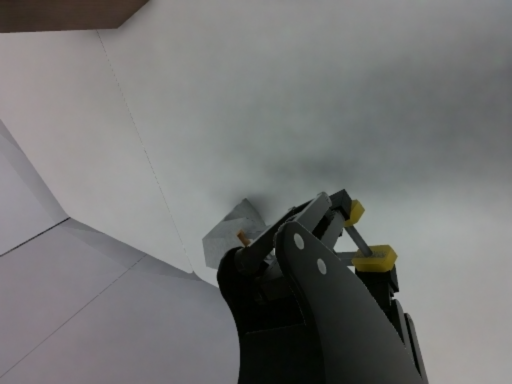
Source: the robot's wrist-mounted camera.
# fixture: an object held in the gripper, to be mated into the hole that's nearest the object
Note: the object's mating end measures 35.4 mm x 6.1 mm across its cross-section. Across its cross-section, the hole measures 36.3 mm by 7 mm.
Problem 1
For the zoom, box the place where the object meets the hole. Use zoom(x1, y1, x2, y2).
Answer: zoom(180, 130, 400, 350)
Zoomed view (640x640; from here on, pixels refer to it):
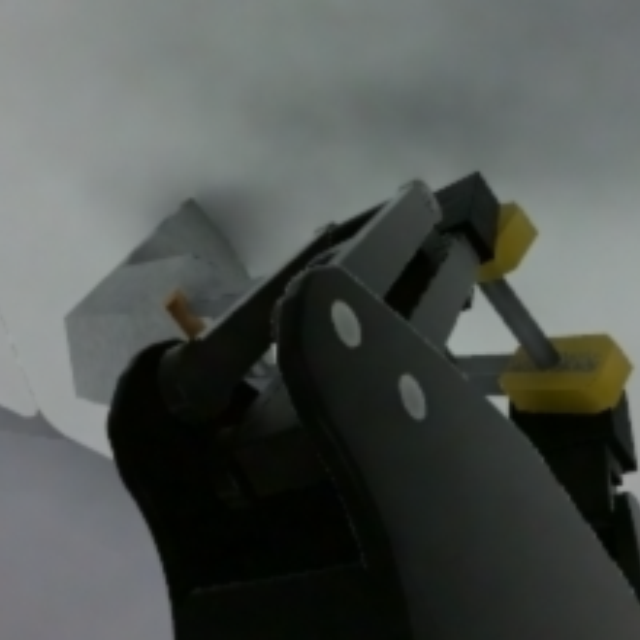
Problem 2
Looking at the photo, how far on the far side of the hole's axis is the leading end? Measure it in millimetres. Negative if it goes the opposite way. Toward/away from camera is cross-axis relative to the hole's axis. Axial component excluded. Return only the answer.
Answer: 2.1
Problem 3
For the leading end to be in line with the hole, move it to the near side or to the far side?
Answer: near side
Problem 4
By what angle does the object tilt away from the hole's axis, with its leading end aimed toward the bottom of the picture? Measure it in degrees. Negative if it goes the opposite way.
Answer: 4
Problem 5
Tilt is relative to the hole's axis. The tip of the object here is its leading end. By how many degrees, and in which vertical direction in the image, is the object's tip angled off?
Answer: 4° down
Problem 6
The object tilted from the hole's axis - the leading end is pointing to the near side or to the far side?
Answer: far side
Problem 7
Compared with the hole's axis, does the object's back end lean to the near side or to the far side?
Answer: near side
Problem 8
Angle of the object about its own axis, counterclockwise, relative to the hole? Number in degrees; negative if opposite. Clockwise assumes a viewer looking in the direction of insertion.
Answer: 0
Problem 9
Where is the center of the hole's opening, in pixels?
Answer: (206, 344)
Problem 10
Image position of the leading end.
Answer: (216, 343)
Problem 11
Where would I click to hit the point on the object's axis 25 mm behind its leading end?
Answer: (259, 339)
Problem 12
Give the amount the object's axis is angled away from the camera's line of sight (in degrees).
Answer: 29
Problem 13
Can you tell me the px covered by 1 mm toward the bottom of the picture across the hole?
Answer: 3.3
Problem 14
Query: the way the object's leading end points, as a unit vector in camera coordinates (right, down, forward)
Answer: [-0.48, 0.25, 0.84]
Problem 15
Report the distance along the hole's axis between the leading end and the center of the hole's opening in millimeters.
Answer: 2.8 mm
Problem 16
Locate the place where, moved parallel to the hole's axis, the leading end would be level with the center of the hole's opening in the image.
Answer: (212, 343)
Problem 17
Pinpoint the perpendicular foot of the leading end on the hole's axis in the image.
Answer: (211, 344)
